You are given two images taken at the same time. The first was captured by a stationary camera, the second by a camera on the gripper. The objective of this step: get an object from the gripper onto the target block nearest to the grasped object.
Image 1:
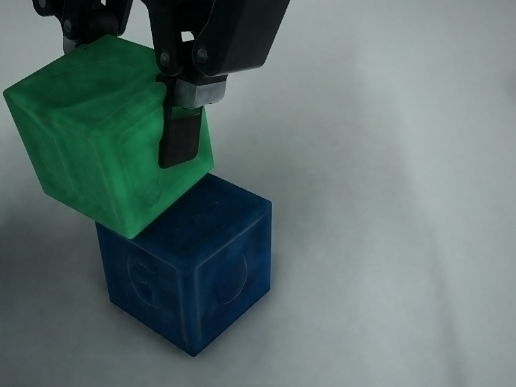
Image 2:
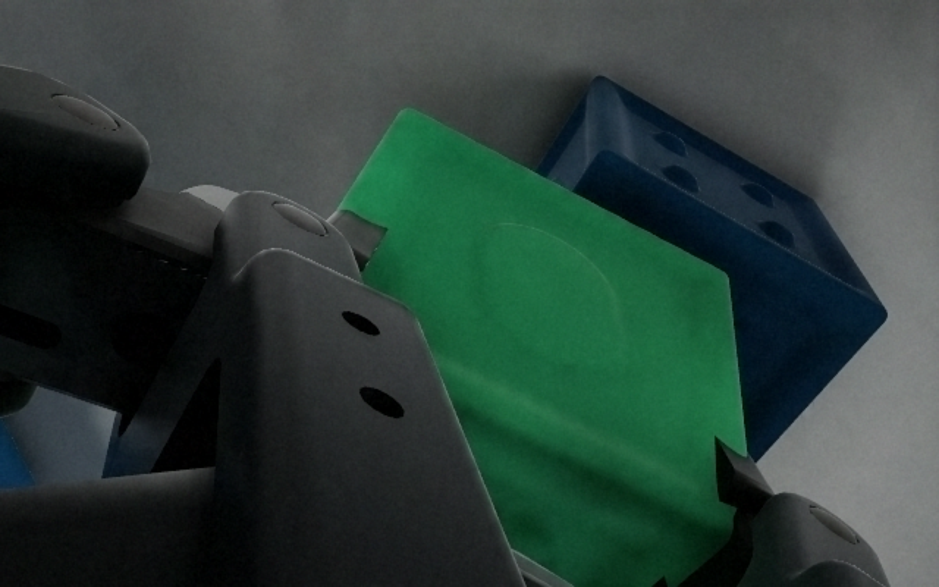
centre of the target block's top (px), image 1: (183, 205)
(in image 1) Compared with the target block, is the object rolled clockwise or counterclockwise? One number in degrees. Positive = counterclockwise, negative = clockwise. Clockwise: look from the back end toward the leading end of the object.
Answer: 2
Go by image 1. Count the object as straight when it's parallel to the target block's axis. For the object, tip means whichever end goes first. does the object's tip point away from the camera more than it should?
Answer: yes
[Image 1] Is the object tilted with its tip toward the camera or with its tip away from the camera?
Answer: It's tilted 6° with its tip away from the camera.
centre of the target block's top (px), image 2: (650, 362)
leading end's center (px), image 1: (130, 180)
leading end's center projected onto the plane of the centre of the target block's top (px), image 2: (494, 306)
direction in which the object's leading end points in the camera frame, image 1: [0.07, 0.74, 0.67]
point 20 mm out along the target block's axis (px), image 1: (181, 166)
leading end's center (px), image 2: (492, 316)
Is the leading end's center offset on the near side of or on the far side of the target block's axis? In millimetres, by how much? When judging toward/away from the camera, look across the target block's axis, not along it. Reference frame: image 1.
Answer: 17.7 mm to the far side
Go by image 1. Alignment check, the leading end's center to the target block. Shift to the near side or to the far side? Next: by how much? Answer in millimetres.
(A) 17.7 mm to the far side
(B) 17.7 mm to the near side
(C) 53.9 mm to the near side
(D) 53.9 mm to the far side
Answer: B
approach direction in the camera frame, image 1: [-0.01, 0.82, 0.58]
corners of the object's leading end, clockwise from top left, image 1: (43, 194), (129, 130), (216, 167), (131, 242)
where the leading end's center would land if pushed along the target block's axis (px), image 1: (131, 187)
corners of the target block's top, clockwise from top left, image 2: (599, 145), (895, 317), (692, 539), (432, 402)
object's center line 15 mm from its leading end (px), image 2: (476, 373)
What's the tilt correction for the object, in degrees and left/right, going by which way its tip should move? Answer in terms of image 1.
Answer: 6° left
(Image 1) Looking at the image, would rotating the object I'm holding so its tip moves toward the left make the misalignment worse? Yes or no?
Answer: No
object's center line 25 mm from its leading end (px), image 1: (117, 135)
